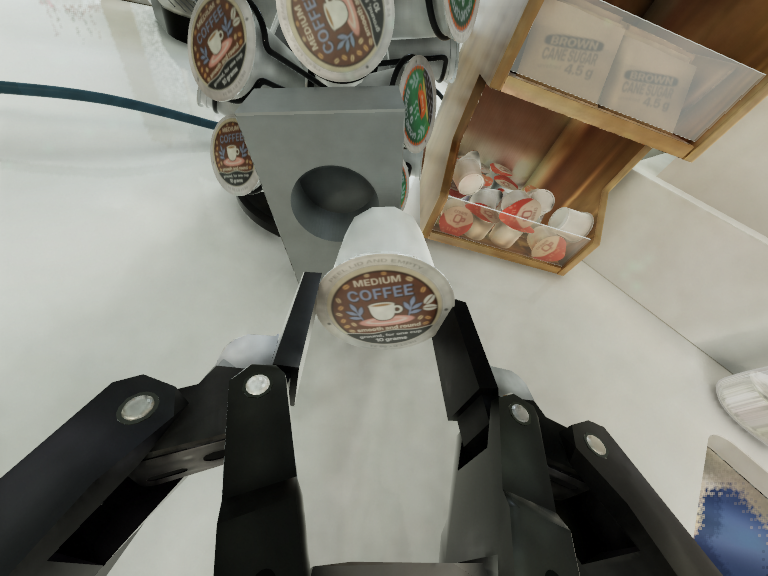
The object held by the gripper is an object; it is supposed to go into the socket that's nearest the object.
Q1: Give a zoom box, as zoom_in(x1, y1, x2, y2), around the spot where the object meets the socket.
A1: zoom_in(230, 60, 520, 350)
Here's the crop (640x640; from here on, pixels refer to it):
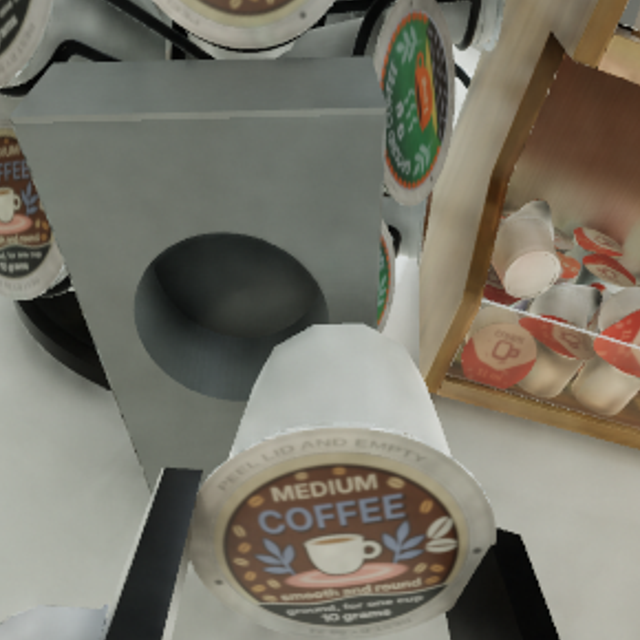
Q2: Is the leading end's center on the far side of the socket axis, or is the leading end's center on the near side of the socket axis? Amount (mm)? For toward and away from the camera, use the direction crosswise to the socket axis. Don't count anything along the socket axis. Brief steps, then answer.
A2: Leading end at (339, 398), socket at (233, 327)
Gap along the axis ≈ 19.1 mm
Pushed straight in, it lands at (335, 346)
Its miss has a component of 17.2 px to the far side
Scale that way ≈ 3.62 px/mm
Offset = 17.2 / 3.62 = 4.8 mm
Final answer: far side, 4.8 mm
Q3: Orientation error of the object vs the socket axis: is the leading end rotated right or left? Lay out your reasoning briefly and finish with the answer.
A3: Leading end at (339, 398)
30 mm back along its center line: (340, 489)
If it were straight, that would be at (349, 503)
The difference has a component of 10.2 px left
At about 5.36 px/mm, that's 10.2 / 5.36 = 1.9 mm
Its tail end leans asin(1.9 / 30) = 4° that way, so its leading end points right
Final answer: right
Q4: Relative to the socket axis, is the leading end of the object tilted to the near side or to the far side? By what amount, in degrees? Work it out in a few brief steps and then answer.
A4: If it were straight, the object would be seen about 40° from end-on
It's seen about 33° from end-on
Its tail end leans 40 - 33 = 7° to the near side, so its leading end points to the far side
Final answer: far side, 7°
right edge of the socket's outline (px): (329, 329)
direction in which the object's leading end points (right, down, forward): [0.00, -0.68, 0.73]
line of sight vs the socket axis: 34°
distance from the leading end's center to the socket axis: 24.2 mm
